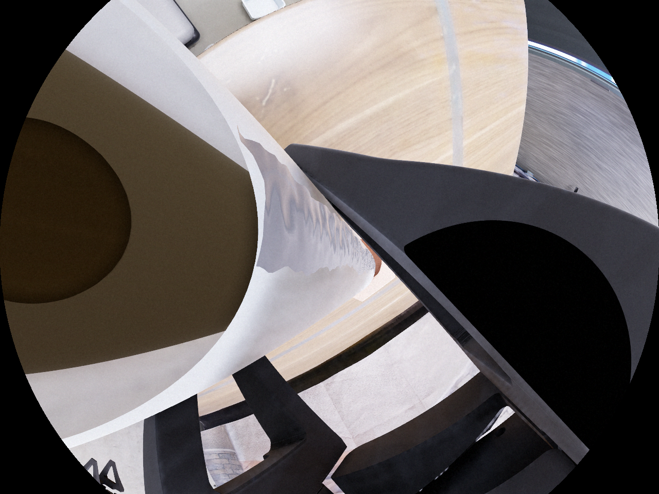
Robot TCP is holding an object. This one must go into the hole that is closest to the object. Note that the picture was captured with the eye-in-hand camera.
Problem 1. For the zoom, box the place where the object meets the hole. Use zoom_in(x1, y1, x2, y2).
zoom_in(260, 180, 450, 370)
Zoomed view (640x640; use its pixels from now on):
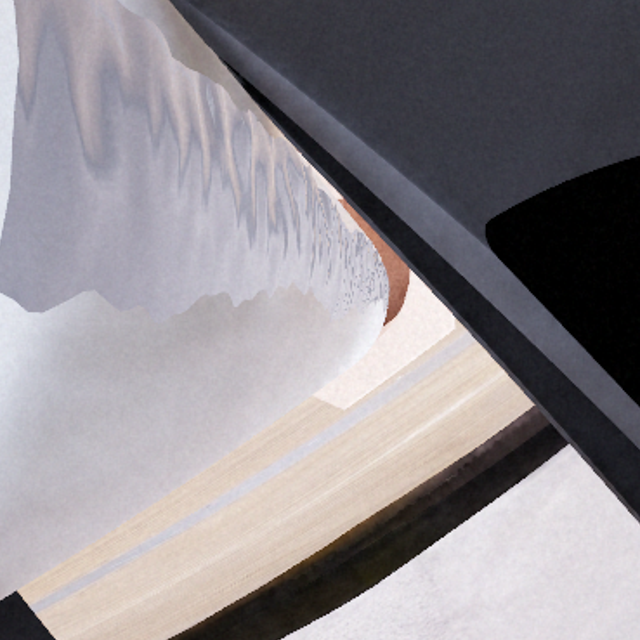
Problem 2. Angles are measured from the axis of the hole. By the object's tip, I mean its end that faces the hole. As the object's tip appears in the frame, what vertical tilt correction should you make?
Tip tilted up
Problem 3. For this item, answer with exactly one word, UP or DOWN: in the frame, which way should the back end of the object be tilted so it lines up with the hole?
DOWN
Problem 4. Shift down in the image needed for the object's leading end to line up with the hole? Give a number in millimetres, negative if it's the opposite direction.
-3.5
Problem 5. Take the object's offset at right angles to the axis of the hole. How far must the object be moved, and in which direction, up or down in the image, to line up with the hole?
3.5 mm up
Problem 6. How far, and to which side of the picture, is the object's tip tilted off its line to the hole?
1.8° to the left
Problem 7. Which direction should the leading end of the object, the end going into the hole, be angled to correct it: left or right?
right
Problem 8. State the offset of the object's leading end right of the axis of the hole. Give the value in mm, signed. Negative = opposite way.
-2.8
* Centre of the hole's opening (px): (326, 275)
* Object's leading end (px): (297, 295)
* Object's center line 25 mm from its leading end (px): (278, 292)
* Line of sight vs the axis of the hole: 10.0°
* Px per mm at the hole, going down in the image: 3.5
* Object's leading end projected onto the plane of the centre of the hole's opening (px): (316, 286)
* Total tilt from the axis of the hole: 6.4°
